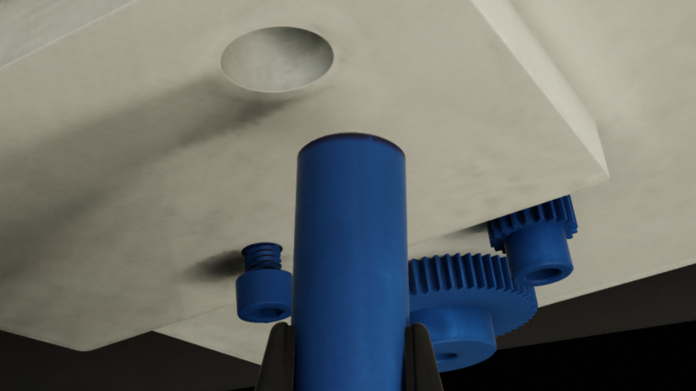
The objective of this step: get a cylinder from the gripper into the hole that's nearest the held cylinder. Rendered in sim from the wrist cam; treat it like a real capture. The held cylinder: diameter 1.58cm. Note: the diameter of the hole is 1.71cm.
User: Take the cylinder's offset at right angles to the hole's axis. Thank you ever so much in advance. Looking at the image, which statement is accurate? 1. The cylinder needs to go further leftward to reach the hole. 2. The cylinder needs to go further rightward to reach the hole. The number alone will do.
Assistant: 1
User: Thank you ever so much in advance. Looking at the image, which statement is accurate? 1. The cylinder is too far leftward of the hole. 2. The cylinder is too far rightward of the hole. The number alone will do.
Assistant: 2
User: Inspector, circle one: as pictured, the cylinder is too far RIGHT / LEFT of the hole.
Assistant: Right
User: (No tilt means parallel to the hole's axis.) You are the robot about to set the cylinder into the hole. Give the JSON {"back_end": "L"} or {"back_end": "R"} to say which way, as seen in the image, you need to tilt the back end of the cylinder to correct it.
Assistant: {"back_end": "R"}
